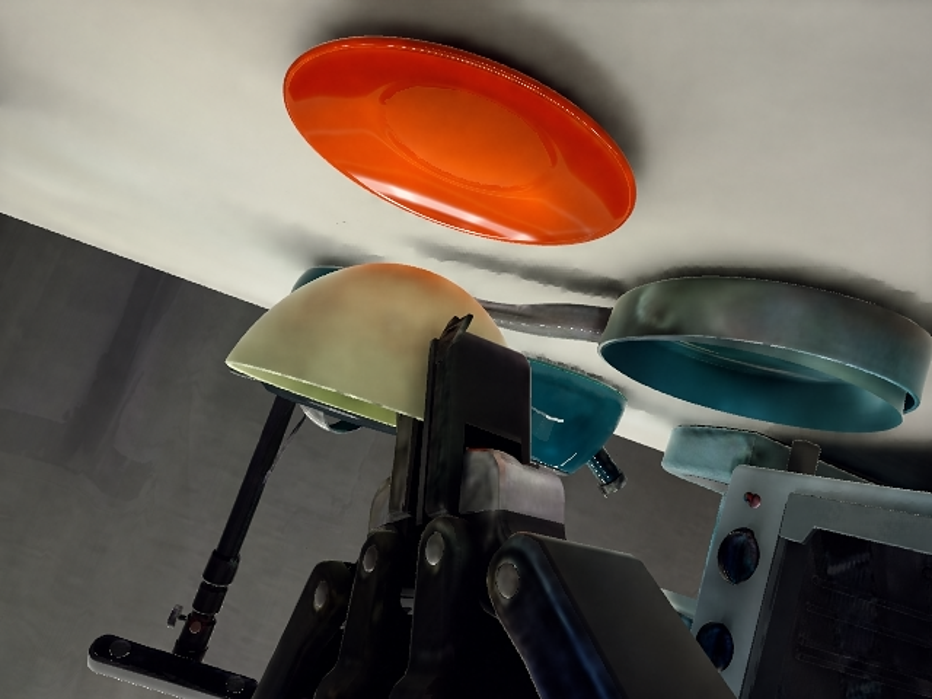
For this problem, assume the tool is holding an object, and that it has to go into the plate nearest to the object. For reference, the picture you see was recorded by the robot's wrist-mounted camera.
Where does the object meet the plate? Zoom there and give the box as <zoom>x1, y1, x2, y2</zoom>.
<zoom>140, 0, 670, 530</zoom>
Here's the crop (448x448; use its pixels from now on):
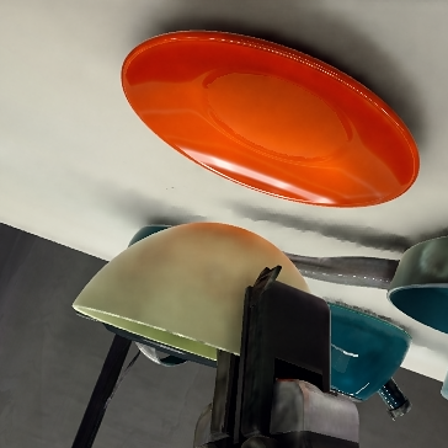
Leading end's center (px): [241, 235]
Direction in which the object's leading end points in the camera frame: [0.30, -0.93, 0.19]
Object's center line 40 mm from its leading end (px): [202, 350]
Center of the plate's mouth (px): [272, 142]
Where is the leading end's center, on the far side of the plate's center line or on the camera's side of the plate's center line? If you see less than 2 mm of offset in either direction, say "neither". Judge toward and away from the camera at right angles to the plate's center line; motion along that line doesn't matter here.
Far side
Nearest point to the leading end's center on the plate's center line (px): [240, 231]
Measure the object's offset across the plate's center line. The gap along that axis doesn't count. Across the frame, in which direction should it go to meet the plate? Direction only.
left
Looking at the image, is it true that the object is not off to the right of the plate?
No
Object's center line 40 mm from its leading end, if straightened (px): [200, 349]
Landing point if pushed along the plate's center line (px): [272, 149]
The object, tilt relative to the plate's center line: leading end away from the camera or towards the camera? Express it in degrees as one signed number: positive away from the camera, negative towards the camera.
1
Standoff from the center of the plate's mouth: 33 mm
